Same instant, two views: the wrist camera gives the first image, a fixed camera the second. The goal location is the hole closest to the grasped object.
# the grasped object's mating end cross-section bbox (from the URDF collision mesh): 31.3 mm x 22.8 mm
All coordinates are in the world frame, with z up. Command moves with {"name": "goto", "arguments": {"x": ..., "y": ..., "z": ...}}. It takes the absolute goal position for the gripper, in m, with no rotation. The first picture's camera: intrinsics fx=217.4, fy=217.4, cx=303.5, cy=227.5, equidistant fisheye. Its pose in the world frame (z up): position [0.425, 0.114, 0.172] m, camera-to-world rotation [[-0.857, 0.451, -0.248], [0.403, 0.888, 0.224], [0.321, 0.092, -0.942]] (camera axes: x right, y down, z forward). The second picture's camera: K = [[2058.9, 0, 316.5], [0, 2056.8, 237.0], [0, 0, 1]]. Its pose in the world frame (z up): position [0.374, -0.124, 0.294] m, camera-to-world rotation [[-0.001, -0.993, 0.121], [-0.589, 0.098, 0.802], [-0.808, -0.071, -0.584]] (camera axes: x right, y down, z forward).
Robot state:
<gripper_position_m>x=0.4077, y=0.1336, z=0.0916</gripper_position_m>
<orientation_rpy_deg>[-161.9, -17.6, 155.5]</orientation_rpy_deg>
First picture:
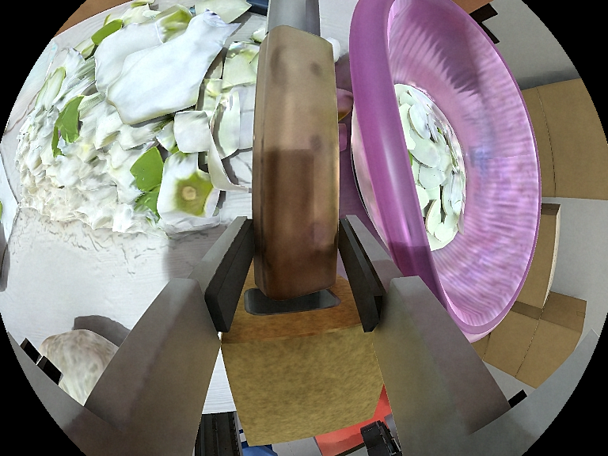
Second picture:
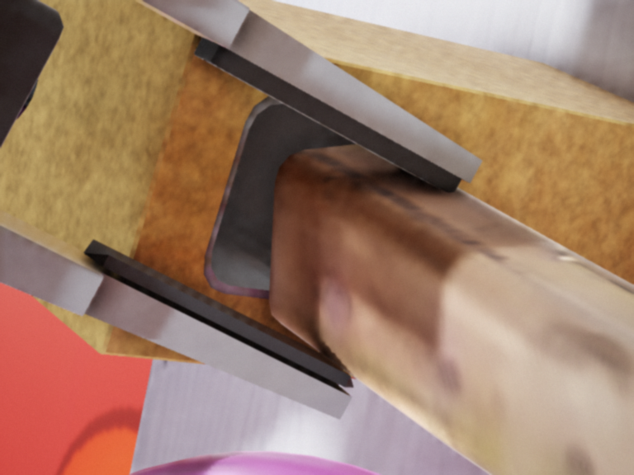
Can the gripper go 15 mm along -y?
{"name": "goto", "arguments": {"x": 0.4077, "y": 0.1186, "z": 0.0916}}

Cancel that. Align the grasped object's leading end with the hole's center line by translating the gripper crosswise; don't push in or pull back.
{"name": "goto", "arguments": {"x": 0.4117, "y": 0.1317, "z": 0.1002}}
